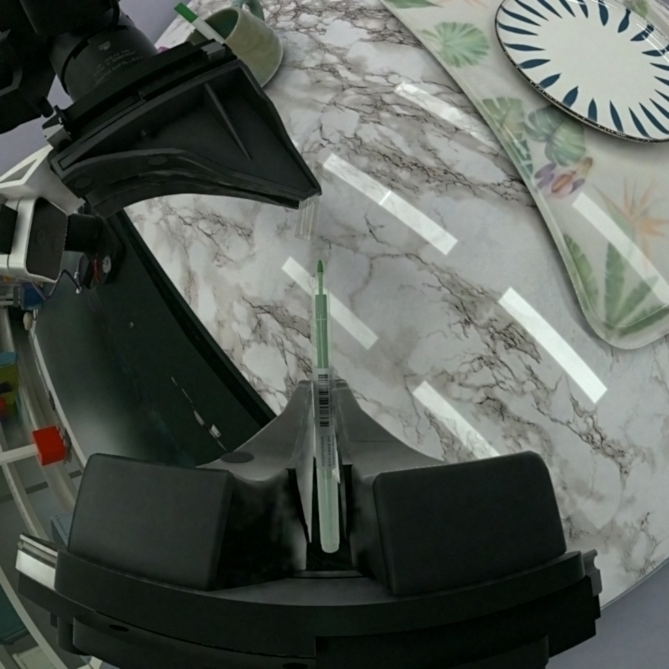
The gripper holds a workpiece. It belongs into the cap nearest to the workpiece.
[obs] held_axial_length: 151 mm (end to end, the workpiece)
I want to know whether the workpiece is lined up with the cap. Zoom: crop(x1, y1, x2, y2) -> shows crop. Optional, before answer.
crop(260, 210, 370, 320)
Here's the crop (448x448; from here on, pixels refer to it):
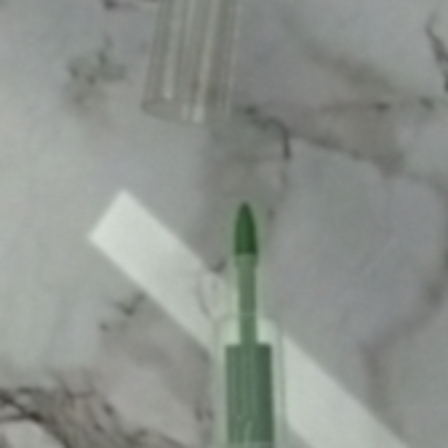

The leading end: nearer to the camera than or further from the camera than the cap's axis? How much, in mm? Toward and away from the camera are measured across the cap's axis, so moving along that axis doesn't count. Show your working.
Leading end at (244, 201), cap at (183, 112)
Gap along the axis ≈ 12.4 mm
Pushed straight in, it lands at (257, 95)
Its miss has a component of 24.9 px nearer to the camera
Scale that way ≈ 2.49 px/mm
Offset = 24.9 / 2.49 = 10.0 mm
Answer: Nearer, 10.0 mm

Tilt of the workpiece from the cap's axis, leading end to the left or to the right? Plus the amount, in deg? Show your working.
Leading end at (244, 201)
20 mm back along its center line: (249, 381)
If it were straight, that would be at (224, 379)
The difference has a component of 25.1 px to the right
At about 9.19 px/mm, that's 25.1 / 9.19 = 2.7 mm
Its back end leans asin(2.7 / 20) = 8° that way, so its leading end points to the left
Answer: Left, 8°

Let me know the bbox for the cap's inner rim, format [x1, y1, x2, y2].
[148, 101, 219, 122]

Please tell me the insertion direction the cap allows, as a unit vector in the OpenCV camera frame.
[0.10, -0.99, 0.00]

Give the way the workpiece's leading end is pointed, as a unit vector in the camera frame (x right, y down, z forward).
[-0.03, -1.00, -0.06]

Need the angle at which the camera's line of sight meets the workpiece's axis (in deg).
80°

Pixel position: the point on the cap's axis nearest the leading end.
(171, 212)
